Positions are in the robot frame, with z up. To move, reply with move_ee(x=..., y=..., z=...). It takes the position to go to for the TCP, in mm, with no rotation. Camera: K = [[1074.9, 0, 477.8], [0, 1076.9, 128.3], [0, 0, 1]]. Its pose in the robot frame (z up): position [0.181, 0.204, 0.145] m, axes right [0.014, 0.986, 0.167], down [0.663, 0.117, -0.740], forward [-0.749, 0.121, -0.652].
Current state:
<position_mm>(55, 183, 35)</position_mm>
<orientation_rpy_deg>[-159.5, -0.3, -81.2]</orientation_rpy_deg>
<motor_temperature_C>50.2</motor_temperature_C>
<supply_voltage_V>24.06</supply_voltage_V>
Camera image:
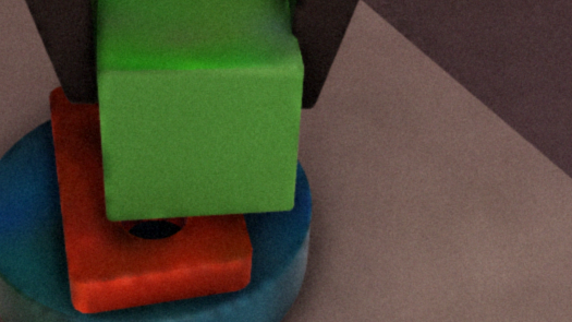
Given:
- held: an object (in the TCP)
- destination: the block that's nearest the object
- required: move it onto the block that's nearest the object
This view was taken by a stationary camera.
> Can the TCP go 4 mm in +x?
move_ee(x=59, y=183, z=35)
